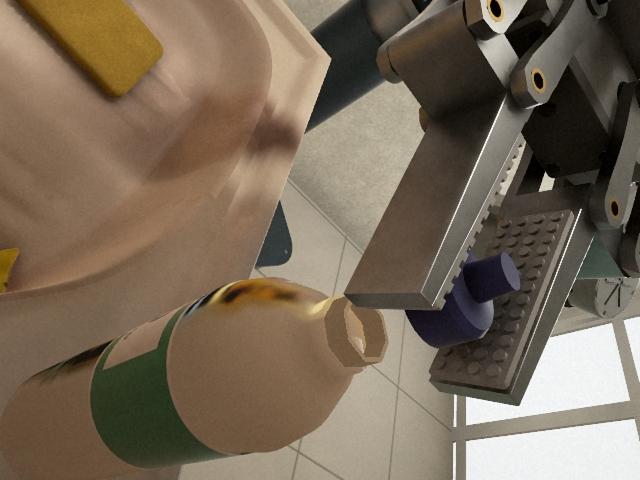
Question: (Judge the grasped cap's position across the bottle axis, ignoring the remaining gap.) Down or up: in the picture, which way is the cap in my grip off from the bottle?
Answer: up
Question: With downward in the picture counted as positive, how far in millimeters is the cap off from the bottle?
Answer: -2 mm
